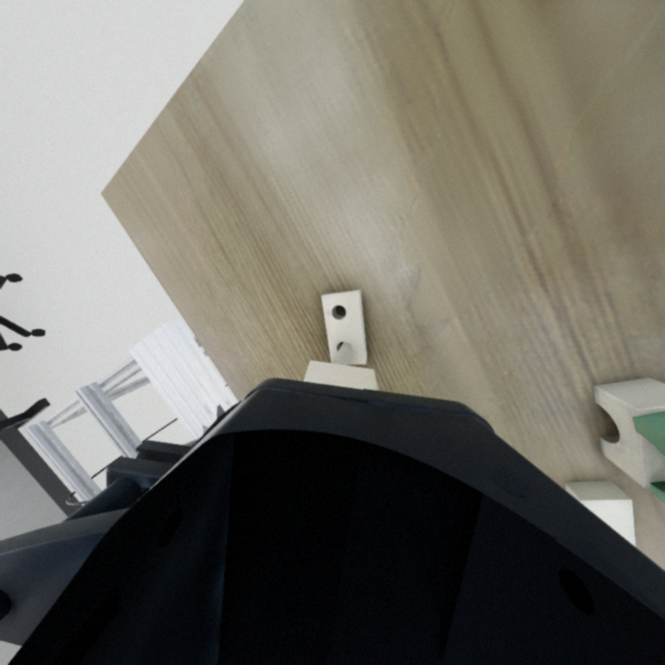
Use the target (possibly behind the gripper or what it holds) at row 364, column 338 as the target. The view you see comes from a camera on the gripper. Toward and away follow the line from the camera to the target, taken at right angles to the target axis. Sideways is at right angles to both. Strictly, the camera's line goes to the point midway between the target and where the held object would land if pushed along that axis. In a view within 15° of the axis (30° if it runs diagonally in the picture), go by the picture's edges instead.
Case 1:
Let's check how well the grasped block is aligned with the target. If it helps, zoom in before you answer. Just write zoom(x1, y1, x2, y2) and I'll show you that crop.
zoom(300, 330, 410, 440)
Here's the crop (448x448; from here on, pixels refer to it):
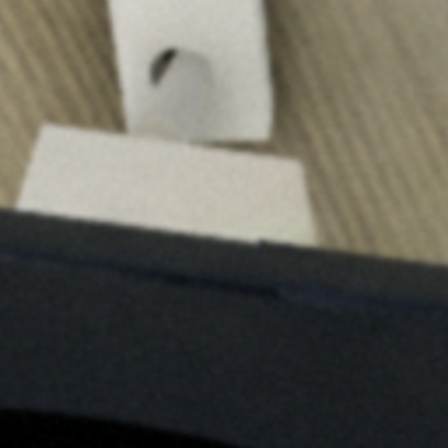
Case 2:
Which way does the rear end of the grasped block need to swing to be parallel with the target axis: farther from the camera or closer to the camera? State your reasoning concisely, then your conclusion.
Leading end at (156, 241)
10 mm back along its center line: (152, 302)
If it were straight, that would be at (138, 290)
The difference has a component of 6.3 px farther from the camera
At about 7.79 px/mm, that's 6.3 / 7.79 = 0.8 mm
Its rear end leans asin(0.8 / 10) = 5° that way, so its leading end points closer to the camera
Answer: closer
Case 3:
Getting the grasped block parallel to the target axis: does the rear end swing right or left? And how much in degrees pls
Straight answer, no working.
left, 11°
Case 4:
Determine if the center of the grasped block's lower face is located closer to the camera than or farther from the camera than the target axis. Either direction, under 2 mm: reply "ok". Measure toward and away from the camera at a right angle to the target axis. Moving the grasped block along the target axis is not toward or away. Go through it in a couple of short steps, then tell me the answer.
Leading end at (156, 241), target at (157, 142)
Gap along the axis ≈ 36.1 mm
Pushed straight on, it lands at (201, 122)
Its miss has a component of 36.2 px closer to the camera
Scale that way ≈ 5.62 px/mm
Offset = 36.2 / 5.62 = 6.4 mm
Answer: closer
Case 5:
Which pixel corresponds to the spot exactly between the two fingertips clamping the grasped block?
(148, 335)
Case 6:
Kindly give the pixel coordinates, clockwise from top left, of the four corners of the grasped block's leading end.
(39, 120), (306, 156), (260, 349), (24, 316)
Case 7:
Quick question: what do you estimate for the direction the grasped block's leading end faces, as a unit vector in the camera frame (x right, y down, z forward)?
[0.07, -0.41, 0.91]
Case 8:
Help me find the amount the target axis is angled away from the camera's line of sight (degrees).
27°
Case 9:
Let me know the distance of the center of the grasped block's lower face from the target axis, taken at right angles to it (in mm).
8.2 mm
